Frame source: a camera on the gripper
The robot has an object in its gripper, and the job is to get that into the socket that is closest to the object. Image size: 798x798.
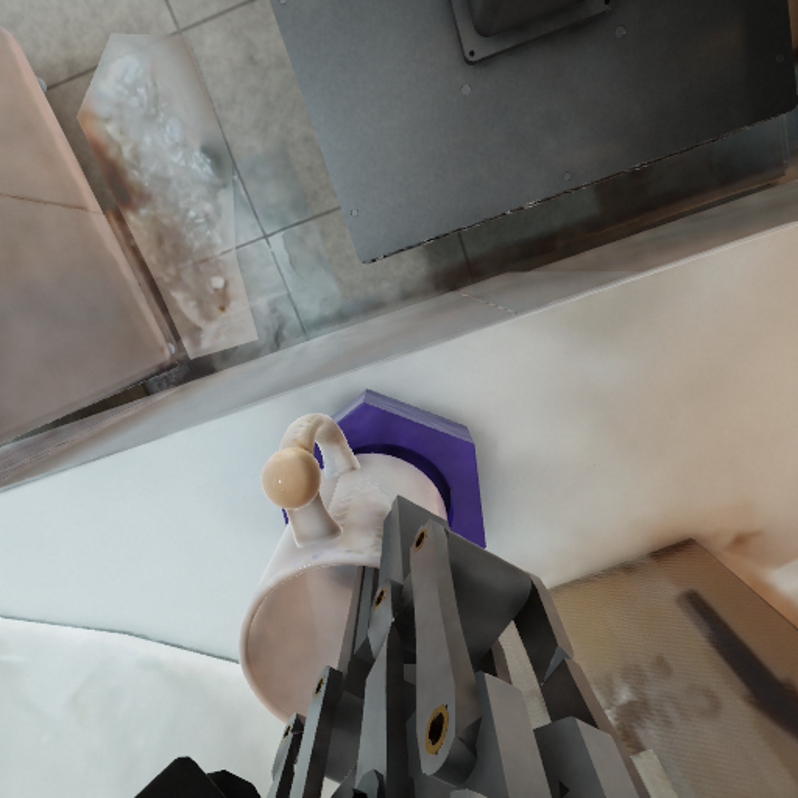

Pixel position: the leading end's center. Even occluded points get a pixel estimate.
(372, 519)

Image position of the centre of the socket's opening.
(382, 511)

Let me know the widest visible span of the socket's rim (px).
143

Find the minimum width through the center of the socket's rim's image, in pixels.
129

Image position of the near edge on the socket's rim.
(388, 444)

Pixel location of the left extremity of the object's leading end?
(300, 513)

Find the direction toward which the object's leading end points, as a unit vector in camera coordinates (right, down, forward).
[0.02, -0.26, 0.97]

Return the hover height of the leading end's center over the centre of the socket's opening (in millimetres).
17.7

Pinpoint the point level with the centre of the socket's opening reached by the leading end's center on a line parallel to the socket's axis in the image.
(374, 504)

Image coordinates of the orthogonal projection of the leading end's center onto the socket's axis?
(381, 526)

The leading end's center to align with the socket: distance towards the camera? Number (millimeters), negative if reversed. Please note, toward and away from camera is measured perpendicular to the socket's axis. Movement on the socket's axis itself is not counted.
-3.8

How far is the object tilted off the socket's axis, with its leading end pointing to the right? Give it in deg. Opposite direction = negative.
1

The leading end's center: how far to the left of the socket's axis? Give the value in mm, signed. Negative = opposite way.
5.1

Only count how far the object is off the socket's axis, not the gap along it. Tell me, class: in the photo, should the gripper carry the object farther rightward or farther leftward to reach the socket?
It should carry it farther rightward.
